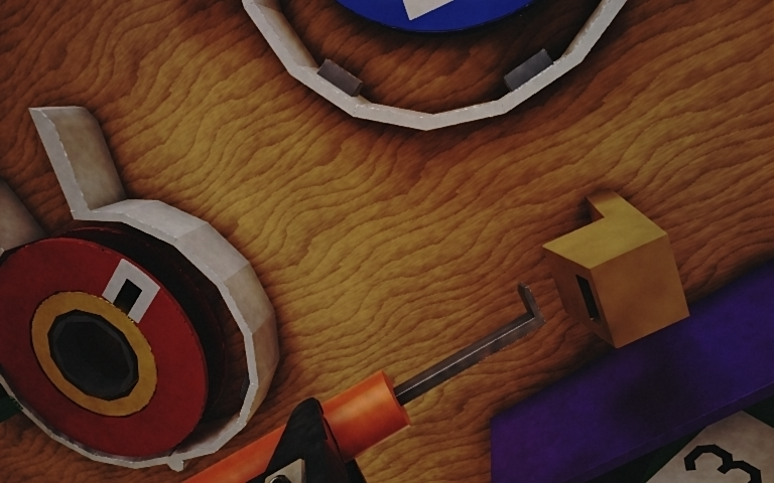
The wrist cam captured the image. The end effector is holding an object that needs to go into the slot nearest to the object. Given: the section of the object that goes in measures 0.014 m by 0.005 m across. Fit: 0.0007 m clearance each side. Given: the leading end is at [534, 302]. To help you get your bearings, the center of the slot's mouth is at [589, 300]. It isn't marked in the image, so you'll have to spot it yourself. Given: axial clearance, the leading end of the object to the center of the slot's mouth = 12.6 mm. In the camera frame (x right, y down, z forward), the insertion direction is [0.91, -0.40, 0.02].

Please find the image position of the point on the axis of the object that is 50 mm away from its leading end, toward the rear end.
[389, 384]
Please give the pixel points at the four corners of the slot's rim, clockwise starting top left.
[575, 273], [587, 280], [603, 328], [590, 319]
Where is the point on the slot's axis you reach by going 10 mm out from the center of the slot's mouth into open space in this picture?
[557, 314]
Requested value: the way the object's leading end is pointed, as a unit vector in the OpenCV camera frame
[0.87, -0.48, 0.04]
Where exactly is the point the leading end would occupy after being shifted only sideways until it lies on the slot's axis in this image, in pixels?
[549, 318]
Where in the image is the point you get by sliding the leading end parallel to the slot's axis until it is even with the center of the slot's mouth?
[572, 285]
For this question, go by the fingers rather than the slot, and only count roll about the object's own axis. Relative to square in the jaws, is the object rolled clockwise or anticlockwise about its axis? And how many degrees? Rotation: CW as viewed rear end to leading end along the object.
Anticlockwise, 7°
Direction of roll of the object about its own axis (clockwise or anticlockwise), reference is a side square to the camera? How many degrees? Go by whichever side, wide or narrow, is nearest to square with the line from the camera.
Clockwise, 30°
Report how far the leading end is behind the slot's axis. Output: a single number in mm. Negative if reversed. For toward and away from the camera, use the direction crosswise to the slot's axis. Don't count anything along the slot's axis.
6
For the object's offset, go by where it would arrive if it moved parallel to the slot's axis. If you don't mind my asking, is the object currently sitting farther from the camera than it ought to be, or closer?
farther
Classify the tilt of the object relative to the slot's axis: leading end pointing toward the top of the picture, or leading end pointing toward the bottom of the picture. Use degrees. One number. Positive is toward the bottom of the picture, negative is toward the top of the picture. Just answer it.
-5
